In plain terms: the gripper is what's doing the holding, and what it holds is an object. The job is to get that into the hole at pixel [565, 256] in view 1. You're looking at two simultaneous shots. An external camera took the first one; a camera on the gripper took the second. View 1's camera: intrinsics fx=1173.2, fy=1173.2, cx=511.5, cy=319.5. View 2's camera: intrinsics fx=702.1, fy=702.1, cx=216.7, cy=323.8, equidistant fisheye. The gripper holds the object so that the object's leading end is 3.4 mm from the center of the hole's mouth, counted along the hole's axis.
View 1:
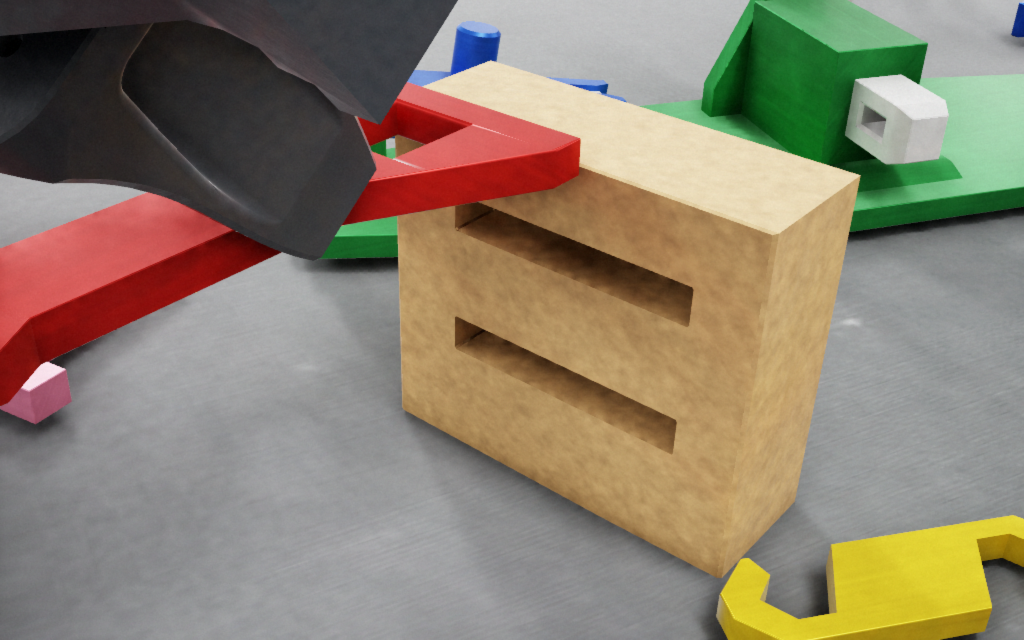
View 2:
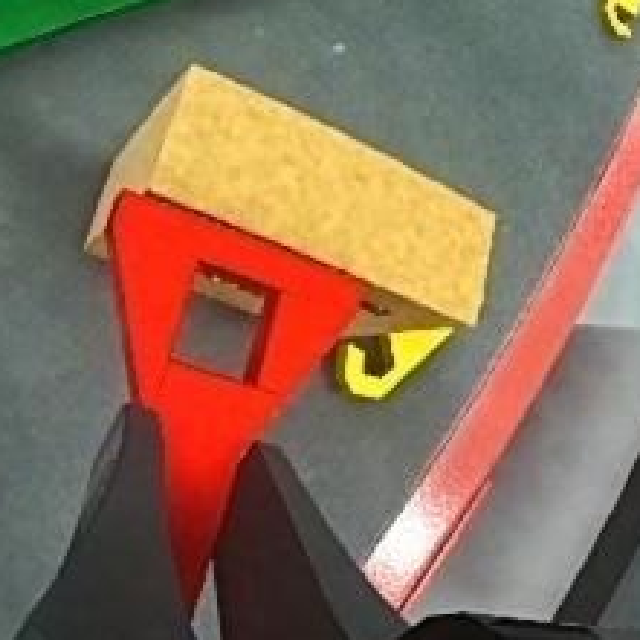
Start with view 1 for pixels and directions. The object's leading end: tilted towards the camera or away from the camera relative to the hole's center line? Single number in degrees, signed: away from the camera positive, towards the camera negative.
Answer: 0
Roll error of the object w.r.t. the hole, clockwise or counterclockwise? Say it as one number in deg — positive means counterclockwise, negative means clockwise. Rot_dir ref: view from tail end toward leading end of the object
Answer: 1
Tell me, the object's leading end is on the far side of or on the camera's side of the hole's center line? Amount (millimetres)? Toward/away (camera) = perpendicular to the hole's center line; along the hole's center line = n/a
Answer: far side, 5.3 mm
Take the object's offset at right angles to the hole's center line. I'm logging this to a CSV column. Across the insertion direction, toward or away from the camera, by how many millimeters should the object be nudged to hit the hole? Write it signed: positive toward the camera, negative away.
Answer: 5.3
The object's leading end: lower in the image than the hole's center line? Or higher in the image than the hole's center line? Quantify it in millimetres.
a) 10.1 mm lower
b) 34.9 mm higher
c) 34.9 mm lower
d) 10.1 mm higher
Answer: b
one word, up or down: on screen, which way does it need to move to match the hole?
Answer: down
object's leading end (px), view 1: (463, 117)
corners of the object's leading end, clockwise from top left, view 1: (358, 65), (582, 137), (579, 176), (360, 100)
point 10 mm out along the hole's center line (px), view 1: (535, 274)
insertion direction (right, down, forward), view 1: [0.63, -0.39, 0.66]
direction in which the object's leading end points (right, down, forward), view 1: [0.63, -0.39, 0.67]
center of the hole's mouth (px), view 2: (296, 277)
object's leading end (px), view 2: (245, 239)
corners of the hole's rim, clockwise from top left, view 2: (187, 239), (199, 233), (396, 313), (378, 315)
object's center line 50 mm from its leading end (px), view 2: (182, 459)
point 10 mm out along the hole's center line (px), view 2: (287, 313)
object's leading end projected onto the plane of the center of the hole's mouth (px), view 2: (249, 226)
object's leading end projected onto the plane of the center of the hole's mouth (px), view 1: (473, 113)
